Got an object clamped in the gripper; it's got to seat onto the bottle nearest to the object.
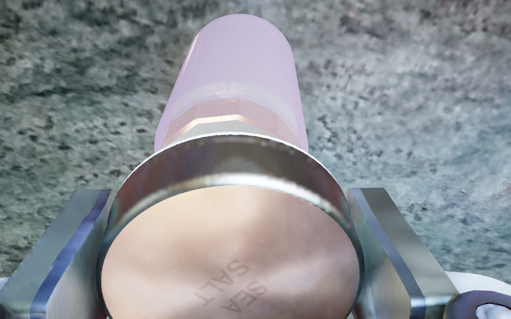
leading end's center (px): (231, 234)
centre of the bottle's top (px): (228, 183)
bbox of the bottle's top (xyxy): [152, 114, 303, 242]
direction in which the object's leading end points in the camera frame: [-0.06, -0.53, 0.84]
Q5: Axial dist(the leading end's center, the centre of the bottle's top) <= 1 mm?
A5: no
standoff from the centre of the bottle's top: 32.1 mm
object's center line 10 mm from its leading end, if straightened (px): (227, 271)
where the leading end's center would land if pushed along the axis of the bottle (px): (238, 151)
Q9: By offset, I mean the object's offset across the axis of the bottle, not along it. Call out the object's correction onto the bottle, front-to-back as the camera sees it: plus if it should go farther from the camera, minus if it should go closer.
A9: +9.4 mm
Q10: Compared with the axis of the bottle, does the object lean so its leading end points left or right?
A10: left
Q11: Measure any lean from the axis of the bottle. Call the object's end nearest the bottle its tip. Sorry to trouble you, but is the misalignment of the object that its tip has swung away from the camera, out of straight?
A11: No
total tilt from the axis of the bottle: 5°
